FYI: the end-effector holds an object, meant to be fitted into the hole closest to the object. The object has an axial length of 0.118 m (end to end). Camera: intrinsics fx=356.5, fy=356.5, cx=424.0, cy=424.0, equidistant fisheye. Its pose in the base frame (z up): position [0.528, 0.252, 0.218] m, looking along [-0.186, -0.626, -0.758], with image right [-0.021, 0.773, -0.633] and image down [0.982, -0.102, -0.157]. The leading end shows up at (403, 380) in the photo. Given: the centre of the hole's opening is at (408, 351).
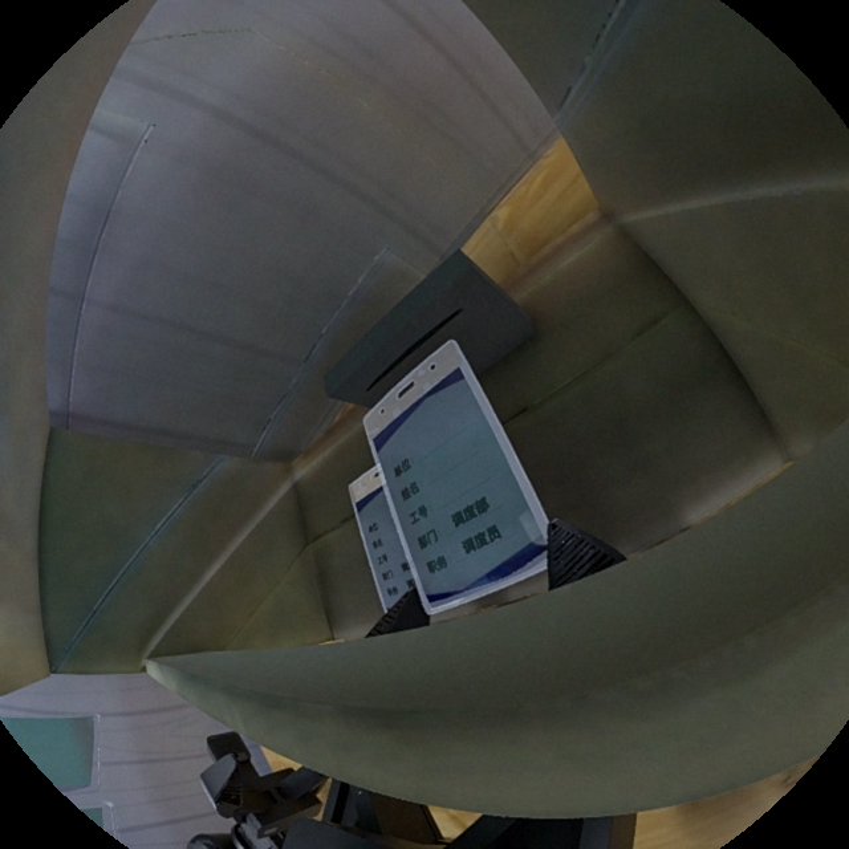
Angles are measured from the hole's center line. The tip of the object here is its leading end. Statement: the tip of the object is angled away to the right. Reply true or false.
false
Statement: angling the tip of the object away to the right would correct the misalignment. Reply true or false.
true
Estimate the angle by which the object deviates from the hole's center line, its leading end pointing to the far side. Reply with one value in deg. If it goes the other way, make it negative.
+3
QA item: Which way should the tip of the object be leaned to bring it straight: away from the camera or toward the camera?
The tip should be leaned 3° toward the camera.
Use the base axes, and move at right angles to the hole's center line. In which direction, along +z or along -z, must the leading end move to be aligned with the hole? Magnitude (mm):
3.2 mm +z
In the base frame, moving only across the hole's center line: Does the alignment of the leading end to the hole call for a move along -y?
no
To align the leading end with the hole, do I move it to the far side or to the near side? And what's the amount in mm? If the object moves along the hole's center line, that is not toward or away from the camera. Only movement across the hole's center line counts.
9.2 mm to the near side
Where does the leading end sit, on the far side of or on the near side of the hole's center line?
far side
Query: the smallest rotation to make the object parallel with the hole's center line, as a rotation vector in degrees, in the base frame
[-1, 2, -3]
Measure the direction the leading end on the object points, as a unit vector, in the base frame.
[-0.88, -0.47, -0.03]
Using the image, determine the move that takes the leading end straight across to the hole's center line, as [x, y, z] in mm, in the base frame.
[-5.1, 10.9, 3.2]
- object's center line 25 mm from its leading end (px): (417, 417)
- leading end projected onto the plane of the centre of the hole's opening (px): (397, 366)
